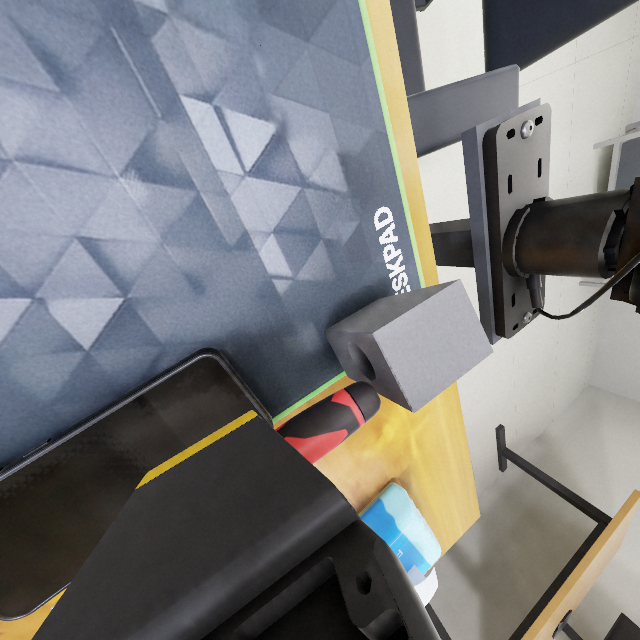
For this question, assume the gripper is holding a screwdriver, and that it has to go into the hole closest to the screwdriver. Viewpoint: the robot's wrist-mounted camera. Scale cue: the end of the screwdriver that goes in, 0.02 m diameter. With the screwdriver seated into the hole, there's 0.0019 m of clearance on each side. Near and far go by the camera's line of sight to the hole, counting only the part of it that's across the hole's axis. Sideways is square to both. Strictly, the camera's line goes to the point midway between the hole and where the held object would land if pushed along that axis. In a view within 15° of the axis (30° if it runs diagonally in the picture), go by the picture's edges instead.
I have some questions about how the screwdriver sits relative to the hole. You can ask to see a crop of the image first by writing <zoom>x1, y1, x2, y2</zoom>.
<zoom>290, 260, 530, 500</zoom>
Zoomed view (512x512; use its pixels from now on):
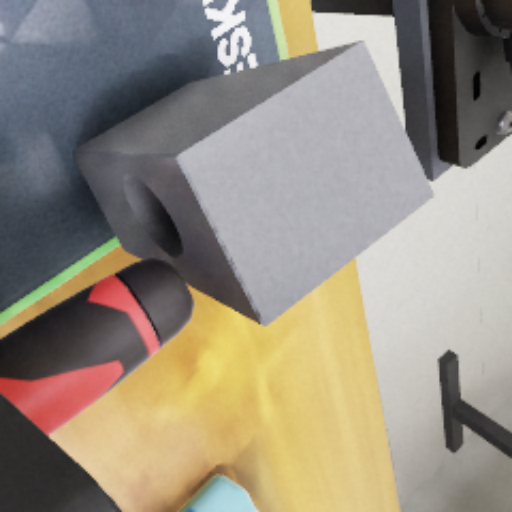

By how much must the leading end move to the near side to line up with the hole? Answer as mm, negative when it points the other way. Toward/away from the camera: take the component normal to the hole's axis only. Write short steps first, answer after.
Leading end at (181, 279), hole at (151, 215)
Gap along the axis ≈ 5.2 mm
Pushed straight in, it lands at (199, 267)
Its miss has a component of 10.4 px to the near side
Scale that way ≈ 1.31 px/mm
Offset = 10.4 / 1.31 = 7.9 mm
Answer: -7.9
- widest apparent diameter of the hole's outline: 99 px
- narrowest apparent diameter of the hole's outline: 29 px
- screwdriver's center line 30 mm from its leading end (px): (65, 356)
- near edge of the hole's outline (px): (162, 204)
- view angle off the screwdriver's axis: 74 deg
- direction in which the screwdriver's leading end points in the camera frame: [0.86, -0.46, 0.23]
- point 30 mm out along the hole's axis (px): (48, 282)
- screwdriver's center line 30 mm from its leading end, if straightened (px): (67, 359)
